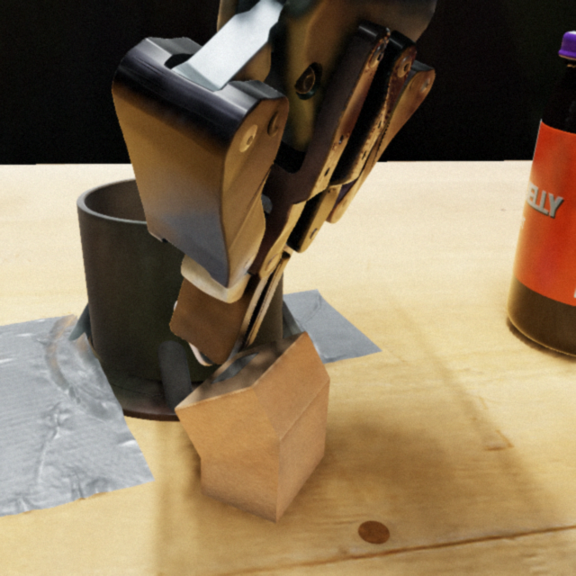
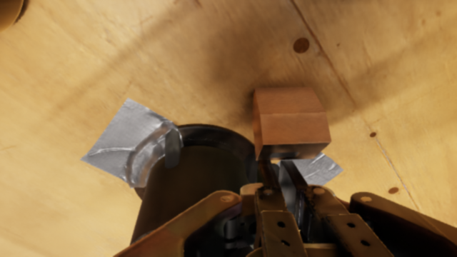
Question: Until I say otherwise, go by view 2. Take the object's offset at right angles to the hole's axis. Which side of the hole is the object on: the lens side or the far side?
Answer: the far side

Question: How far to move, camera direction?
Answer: 10 mm toward the camera.

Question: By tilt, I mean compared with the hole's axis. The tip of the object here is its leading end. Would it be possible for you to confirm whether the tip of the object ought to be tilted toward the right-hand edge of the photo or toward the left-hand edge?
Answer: It ought to be tilted toward the left-hand edge.

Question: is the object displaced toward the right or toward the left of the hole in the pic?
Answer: toward the left

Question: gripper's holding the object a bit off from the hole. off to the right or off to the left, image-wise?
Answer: to the left

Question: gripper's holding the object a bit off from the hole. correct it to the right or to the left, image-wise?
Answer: to the right
